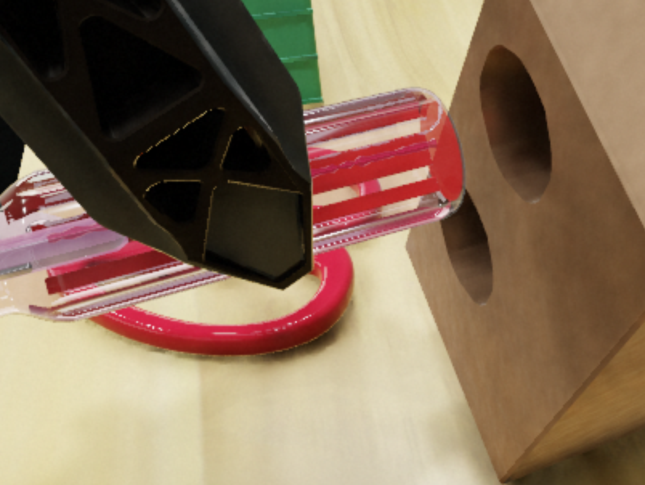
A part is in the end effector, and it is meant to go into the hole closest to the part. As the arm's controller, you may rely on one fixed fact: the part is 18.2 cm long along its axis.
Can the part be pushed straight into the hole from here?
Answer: Yes. It's lined up and straight, so push it straight in.

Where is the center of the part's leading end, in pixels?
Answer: [445, 148]

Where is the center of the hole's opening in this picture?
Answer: [514, 125]

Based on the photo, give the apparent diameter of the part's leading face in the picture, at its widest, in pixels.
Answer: 127

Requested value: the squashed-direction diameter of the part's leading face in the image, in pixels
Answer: 42

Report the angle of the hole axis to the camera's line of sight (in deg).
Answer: 67

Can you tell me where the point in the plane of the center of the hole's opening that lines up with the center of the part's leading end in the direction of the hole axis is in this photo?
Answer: [512, 131]
